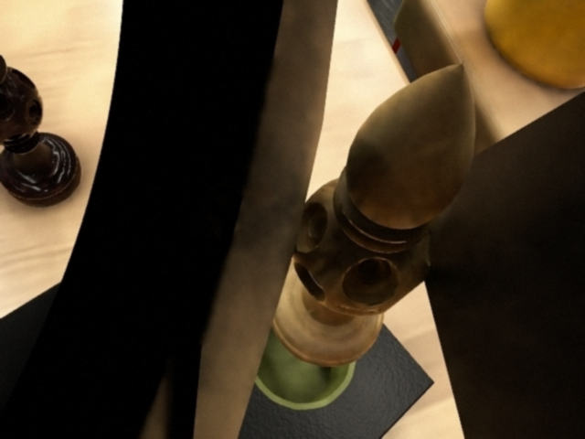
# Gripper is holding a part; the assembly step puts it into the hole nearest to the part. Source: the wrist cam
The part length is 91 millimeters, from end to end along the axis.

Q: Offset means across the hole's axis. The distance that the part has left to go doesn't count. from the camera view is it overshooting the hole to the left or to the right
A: to the right

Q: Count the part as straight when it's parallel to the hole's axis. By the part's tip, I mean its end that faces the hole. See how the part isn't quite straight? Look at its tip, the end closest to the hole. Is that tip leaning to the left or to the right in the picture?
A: Right

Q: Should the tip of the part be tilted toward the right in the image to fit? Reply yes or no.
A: no

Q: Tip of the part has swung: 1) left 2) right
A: 2

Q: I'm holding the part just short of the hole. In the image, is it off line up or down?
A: up
